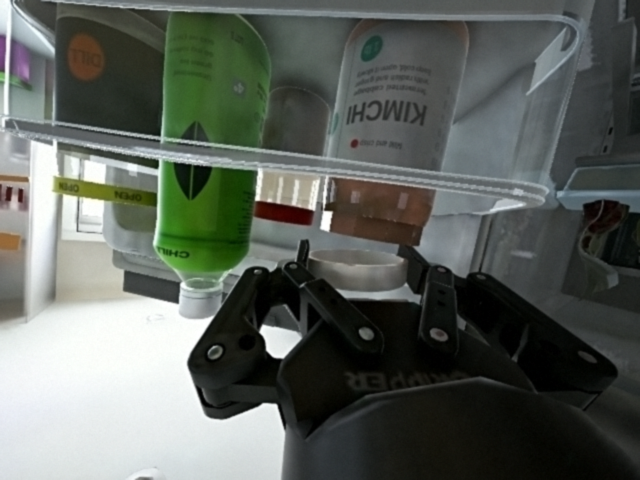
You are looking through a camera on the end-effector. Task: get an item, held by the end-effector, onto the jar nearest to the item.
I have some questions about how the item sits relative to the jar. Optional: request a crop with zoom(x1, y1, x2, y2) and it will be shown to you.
zoom(280, 170, 460, 350)
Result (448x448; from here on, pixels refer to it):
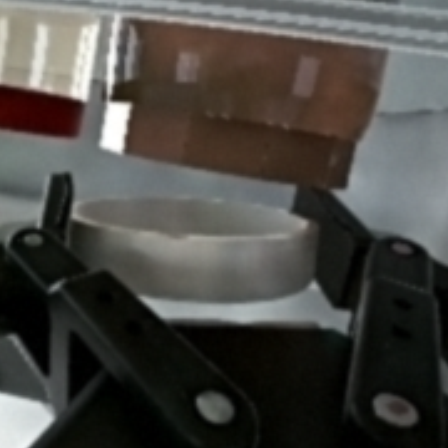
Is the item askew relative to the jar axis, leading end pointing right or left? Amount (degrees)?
Left, 7°
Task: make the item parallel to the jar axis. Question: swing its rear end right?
No
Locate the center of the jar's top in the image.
[217, 165]
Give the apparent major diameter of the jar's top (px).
248 px
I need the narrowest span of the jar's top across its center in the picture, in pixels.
12 px
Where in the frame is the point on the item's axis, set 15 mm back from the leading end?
[183, 261]
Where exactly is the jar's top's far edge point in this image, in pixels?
[216, 160]
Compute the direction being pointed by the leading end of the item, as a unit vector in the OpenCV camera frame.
[0.03, -1.00, -0.09]
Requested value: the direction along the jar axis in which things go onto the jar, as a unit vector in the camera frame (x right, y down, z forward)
[0.16, -0.98, -0.10]
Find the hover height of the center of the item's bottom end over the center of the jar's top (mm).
15.8 mm
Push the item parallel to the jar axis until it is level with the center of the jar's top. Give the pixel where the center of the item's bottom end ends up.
[195, 160]
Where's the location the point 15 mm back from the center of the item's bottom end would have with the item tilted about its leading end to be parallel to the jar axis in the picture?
[177, 260]
